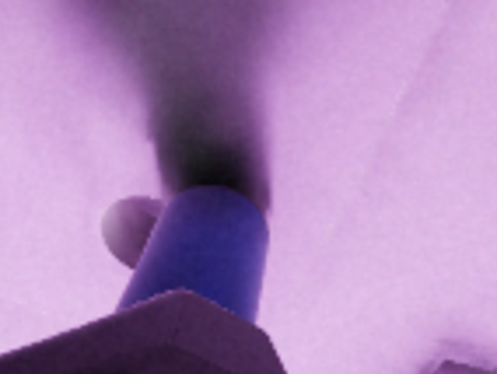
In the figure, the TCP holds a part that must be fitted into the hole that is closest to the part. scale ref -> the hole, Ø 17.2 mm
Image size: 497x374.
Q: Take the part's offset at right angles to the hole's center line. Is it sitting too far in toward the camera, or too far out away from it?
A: Too far in toward the camera
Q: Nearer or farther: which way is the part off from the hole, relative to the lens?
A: Nearer
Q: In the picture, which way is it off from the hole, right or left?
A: right
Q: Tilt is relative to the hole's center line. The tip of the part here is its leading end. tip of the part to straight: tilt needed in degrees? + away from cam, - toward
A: -15.2°
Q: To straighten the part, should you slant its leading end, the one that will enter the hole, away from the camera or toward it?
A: toward
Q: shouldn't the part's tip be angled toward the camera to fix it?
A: yes
